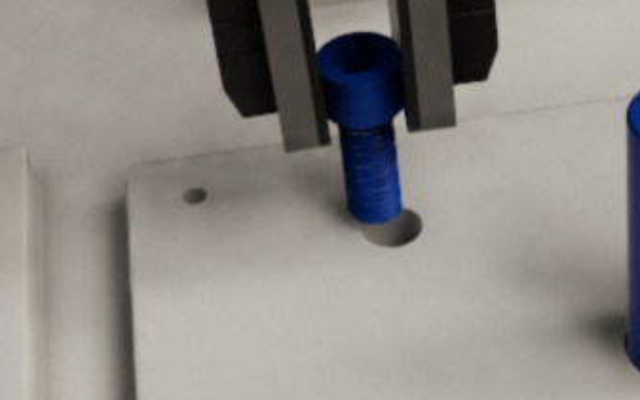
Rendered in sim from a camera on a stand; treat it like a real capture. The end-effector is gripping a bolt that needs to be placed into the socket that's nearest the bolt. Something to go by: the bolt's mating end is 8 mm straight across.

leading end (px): [375, 207]
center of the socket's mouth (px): [391, 226]
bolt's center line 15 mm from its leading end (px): [366, 129]
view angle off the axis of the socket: 48.2 deg
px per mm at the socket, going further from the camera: 4.5
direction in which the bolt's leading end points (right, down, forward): [0.11, 0.71, 0.70]
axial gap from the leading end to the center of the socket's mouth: 1.6 mm
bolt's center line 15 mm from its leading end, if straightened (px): [366, 130]
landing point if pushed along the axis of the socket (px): [375, 215]
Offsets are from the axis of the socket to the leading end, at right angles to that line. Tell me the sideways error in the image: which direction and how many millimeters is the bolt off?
Left, 2.2 mm
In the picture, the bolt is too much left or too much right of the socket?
Too much left
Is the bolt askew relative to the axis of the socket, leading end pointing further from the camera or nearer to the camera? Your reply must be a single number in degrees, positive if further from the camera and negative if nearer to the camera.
-0.6
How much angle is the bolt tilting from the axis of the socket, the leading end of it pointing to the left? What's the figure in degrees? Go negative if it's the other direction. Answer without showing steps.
-0.2
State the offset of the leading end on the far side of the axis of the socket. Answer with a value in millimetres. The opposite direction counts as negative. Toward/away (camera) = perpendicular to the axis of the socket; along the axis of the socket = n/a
+2.7
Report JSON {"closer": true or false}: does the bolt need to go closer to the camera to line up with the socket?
{"closer": true}
